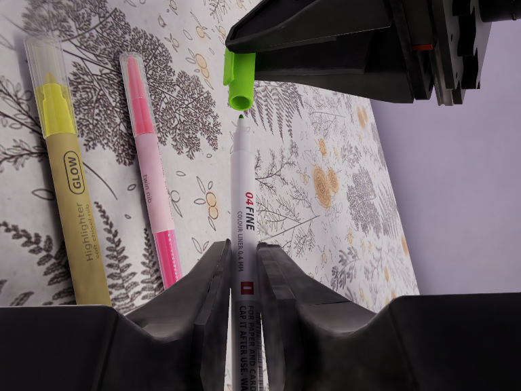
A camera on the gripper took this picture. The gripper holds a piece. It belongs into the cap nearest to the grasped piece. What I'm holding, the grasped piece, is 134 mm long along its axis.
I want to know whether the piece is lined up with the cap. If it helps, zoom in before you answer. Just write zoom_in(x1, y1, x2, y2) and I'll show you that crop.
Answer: zoom_in(190, 60, 300, 170)
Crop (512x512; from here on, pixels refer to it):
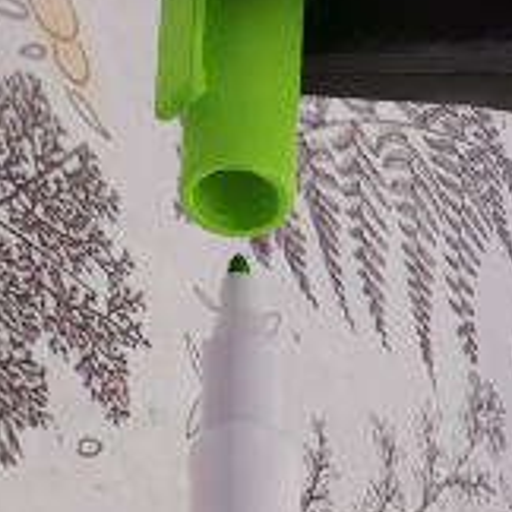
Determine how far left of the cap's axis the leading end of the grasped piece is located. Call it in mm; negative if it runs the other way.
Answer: -0.6
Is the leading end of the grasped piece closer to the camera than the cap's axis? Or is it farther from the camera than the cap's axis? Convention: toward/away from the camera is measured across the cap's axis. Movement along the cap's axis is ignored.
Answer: farther
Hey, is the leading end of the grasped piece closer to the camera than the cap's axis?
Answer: no
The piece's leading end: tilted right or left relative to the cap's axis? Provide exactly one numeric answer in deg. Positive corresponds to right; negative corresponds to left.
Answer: -4
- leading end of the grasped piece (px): (238, 254)
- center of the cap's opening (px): (235, 199)
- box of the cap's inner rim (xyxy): [192, 169, 278, 228]
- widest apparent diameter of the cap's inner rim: 87 px
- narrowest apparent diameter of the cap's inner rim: 59 px
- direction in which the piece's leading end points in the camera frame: [-0.04, -0.87, 0.49]
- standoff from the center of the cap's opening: 3.1 mm
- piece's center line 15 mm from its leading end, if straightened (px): (230, 379)
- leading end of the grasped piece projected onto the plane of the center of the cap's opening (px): (239, 229)
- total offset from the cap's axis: 4.3 mm
